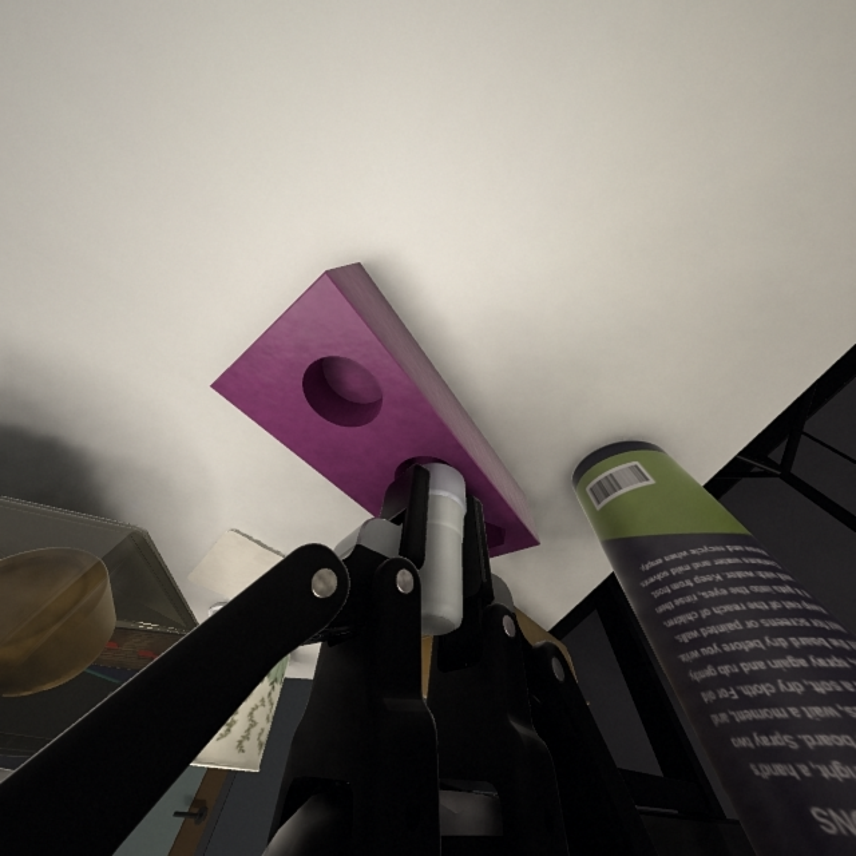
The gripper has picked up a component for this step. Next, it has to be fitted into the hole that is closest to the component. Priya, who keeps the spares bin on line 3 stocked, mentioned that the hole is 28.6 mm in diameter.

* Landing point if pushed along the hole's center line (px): [435, 478]
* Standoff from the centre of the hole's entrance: 2.5 mm
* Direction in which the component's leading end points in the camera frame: [0.07, -0.60, 0.80]
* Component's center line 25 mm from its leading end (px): [432, 536]

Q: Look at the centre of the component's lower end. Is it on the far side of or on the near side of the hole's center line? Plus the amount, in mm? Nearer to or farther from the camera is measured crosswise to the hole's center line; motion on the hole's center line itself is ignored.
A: 1.2 mm to the near side

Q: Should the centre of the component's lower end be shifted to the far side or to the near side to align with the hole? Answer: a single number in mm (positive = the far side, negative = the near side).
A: 1.2
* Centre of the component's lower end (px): [435, 483]
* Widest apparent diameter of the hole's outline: 64 px
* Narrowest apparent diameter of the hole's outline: 44 px
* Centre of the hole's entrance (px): [425, 480]
